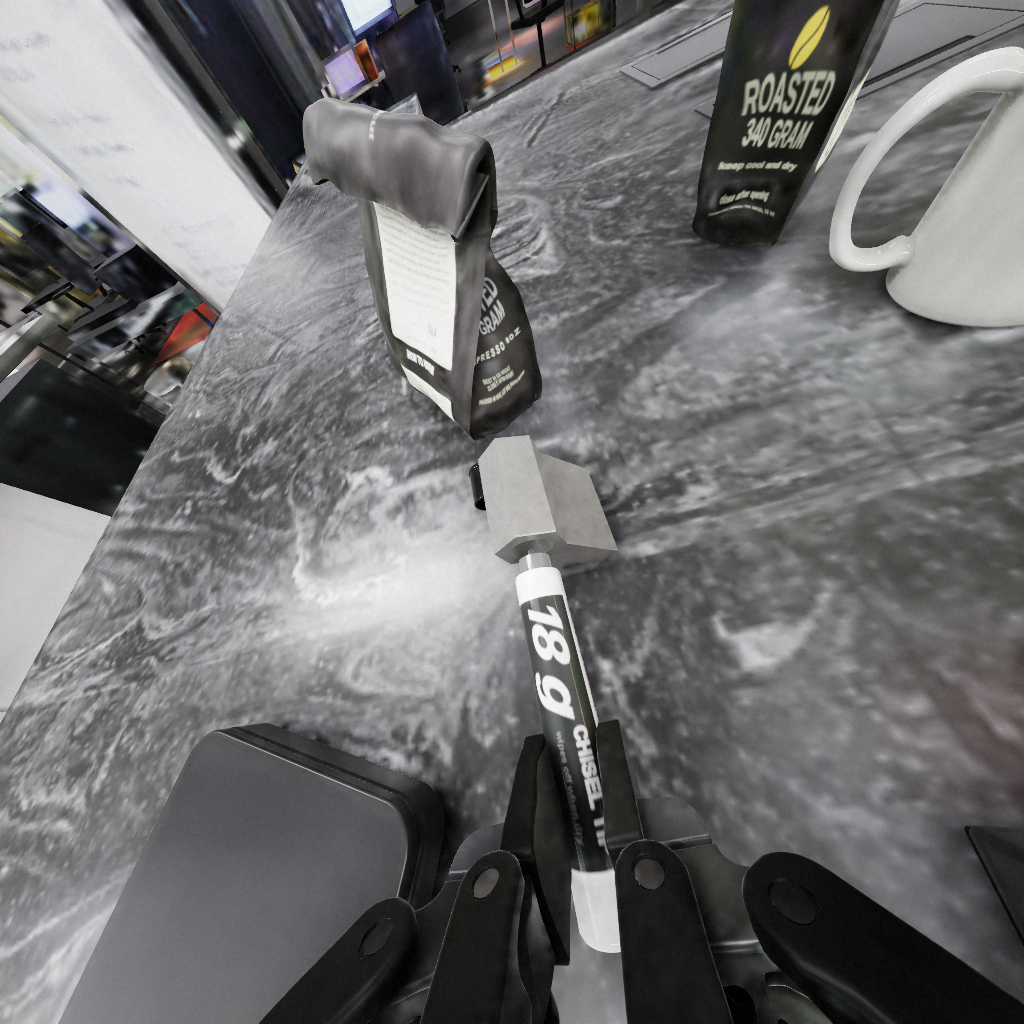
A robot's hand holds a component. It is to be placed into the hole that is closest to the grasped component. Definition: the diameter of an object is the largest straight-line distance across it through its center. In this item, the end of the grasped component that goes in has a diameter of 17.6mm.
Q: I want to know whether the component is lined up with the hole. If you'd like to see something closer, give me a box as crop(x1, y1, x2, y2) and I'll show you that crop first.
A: crop(400, 490, 640, 730)
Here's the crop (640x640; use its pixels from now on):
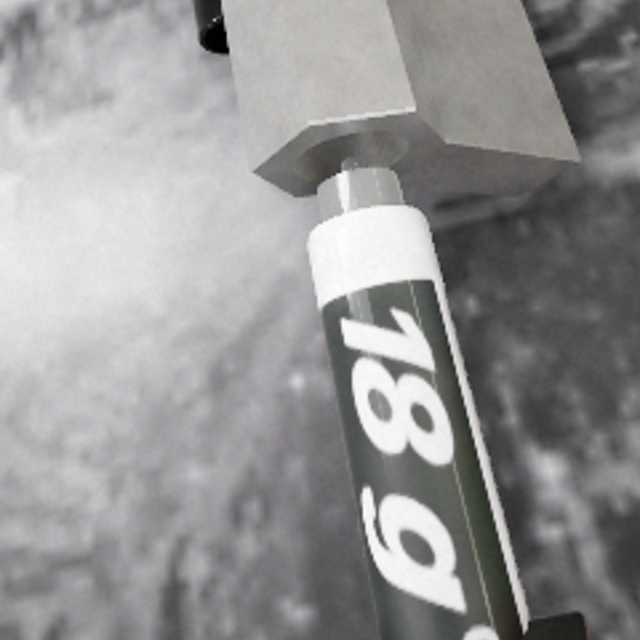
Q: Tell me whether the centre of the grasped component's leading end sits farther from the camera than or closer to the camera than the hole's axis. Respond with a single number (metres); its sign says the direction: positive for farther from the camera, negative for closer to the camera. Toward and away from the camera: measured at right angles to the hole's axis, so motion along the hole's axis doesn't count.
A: -0.0049
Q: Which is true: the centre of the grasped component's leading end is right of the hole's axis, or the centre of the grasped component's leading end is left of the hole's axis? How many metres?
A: 0.0000 m
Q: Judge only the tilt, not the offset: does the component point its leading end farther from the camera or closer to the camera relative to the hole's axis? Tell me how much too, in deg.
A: Closer, 0.3 degrees
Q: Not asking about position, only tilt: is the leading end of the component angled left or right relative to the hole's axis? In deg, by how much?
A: Right, 0.5 degrees
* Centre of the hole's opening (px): x=351, y=158
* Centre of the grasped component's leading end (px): x=350, y=157
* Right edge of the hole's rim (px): x=408, y=145
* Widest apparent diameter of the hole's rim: 117 px
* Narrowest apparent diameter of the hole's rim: 46 px
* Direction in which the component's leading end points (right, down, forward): [-0.17, -0.85, 0.49]
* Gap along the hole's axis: 0.0019 m
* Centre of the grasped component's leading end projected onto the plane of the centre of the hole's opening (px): x=348, y=146
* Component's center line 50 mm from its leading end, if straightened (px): x=436, y=526
